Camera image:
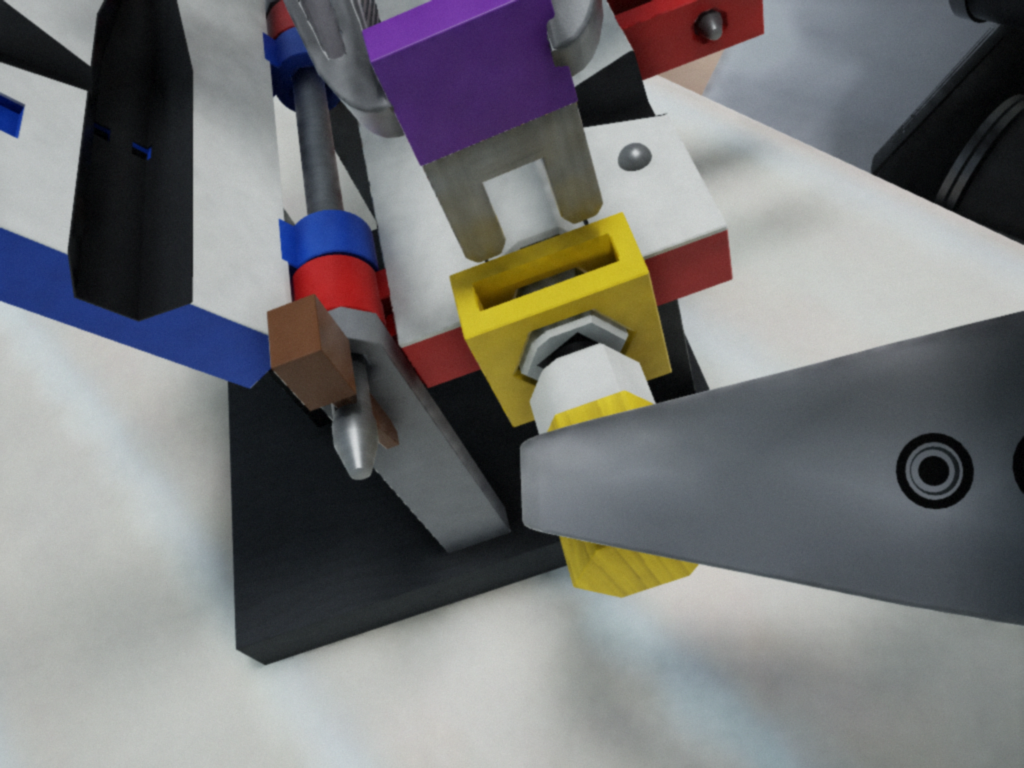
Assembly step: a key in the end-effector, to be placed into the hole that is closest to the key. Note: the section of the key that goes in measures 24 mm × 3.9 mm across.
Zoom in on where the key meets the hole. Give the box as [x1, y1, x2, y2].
[230, 0, 720, 490]
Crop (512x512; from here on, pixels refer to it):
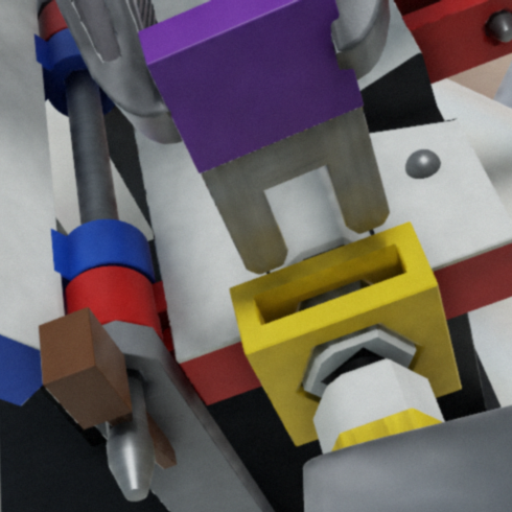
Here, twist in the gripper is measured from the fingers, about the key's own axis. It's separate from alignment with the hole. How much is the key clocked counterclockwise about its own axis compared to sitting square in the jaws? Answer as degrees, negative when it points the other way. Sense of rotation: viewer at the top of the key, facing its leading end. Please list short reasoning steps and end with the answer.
Across its leading end, its midline runs from [254, 273] to [386, 219]
Square in the fingers, that would run from [252, 267] to [388, 224]
So it's rolled about 7° counterclockwise
Final answer: 7
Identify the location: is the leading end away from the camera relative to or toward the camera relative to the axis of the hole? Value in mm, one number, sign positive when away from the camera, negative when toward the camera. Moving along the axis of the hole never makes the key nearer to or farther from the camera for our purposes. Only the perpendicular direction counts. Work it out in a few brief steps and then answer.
Leading end at [319, 246], hole at [328, 284]
Gap along the axis ≈ 5.0 mm
Pushed straight in, it lands at [327, 267]
Its miss has a component of 16.6 px away from the camera
Scale that way ≈ 4.55 px/mm
Offset = 16.6 / 4.55 = 3.6 mm
Final answer: 3.6
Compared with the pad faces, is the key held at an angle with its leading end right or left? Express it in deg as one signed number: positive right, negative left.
0
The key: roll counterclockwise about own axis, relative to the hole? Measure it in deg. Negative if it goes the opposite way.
2
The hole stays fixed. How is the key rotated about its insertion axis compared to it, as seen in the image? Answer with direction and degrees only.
counterclockwise 2 degrees
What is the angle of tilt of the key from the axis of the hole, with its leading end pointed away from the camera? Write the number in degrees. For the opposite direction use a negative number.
-1
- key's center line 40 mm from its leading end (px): [237, 26]
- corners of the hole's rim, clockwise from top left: [252, 296], [395, 244], [407, 271], [260, 325]
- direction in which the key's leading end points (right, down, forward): [0.28, 0.55, 0.79]
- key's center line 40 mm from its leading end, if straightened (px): [239, 29]
